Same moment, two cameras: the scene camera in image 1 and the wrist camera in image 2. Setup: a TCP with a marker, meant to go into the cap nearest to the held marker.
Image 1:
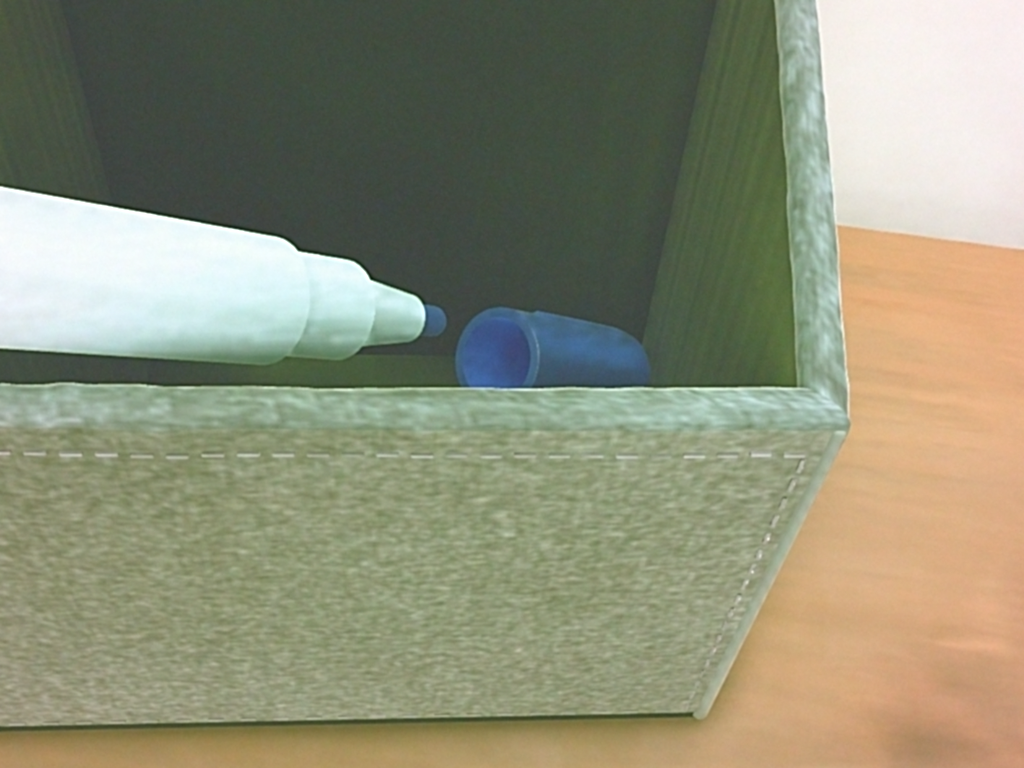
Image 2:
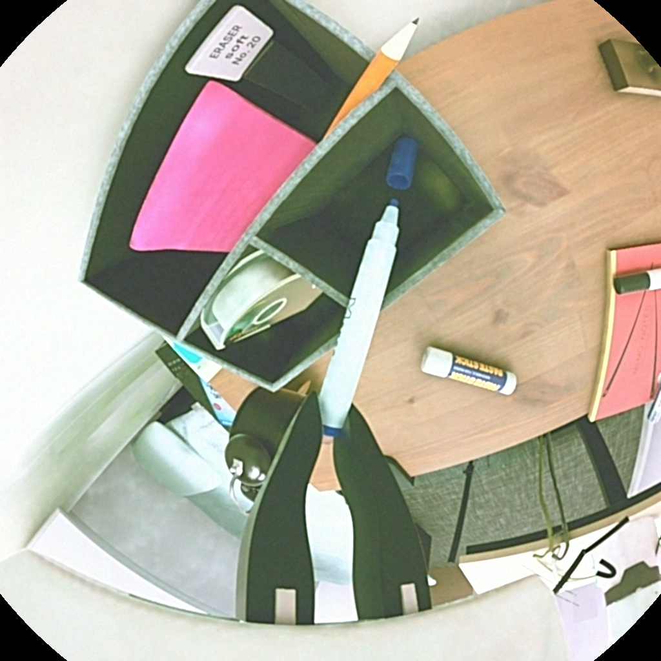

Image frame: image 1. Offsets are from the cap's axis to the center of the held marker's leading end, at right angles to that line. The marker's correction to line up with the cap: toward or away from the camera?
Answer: Away
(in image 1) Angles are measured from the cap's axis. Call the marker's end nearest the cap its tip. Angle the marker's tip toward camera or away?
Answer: away
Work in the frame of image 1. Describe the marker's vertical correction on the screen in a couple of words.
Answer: Move it down
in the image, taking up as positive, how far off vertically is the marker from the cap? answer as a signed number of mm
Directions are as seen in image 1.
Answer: +4.0 mm
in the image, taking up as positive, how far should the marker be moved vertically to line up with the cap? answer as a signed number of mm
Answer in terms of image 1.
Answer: -4.0 mm
